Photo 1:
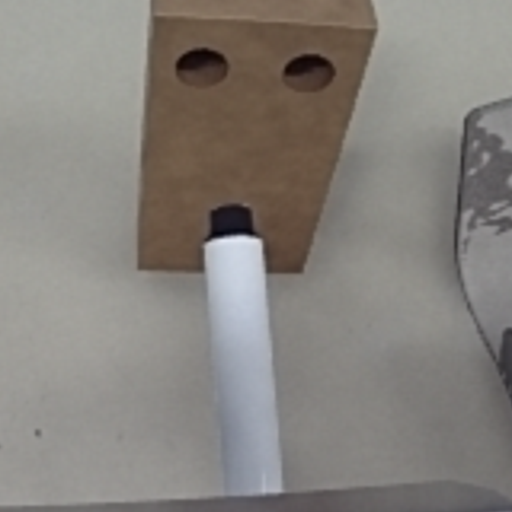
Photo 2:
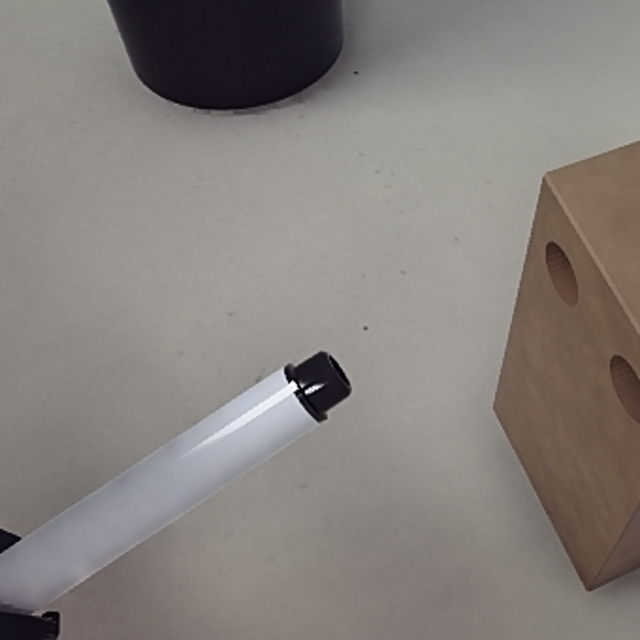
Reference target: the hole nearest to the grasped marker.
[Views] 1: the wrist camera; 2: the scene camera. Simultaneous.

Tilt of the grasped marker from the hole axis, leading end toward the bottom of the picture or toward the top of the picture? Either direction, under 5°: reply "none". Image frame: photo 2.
Up
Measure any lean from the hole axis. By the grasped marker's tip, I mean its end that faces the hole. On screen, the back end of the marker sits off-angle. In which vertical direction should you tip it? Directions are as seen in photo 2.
Up
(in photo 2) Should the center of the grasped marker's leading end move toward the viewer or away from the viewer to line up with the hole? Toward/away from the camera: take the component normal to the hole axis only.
Away
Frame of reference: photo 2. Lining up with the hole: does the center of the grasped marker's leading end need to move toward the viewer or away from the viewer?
Away
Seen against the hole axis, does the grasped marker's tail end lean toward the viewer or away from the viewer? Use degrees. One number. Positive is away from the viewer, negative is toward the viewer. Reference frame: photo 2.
18
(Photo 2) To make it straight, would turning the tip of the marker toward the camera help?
No
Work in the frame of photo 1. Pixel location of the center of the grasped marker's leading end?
(230, 209)
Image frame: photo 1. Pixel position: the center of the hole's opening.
(201, 68)
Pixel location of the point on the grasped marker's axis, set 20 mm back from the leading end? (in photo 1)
(240, 331)
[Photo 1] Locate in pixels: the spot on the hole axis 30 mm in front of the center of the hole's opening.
(208, 189)
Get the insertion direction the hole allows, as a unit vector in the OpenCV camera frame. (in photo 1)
[-0.05, -0.85, 0.52]
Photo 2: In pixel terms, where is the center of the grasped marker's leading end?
(339, 370)
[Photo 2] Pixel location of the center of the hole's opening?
(561, 274)
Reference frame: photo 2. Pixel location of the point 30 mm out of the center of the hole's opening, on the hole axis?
(373, 344)
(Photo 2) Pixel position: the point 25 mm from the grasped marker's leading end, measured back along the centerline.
(184, 472)
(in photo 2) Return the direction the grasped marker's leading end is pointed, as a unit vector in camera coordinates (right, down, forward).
[0.83, -0.55, 0.01]
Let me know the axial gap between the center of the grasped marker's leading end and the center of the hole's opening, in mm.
36.2
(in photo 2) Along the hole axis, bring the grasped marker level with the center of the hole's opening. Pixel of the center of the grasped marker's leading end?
(573, 281)
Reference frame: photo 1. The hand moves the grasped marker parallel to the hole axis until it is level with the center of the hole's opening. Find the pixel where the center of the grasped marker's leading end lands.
(219, 60)
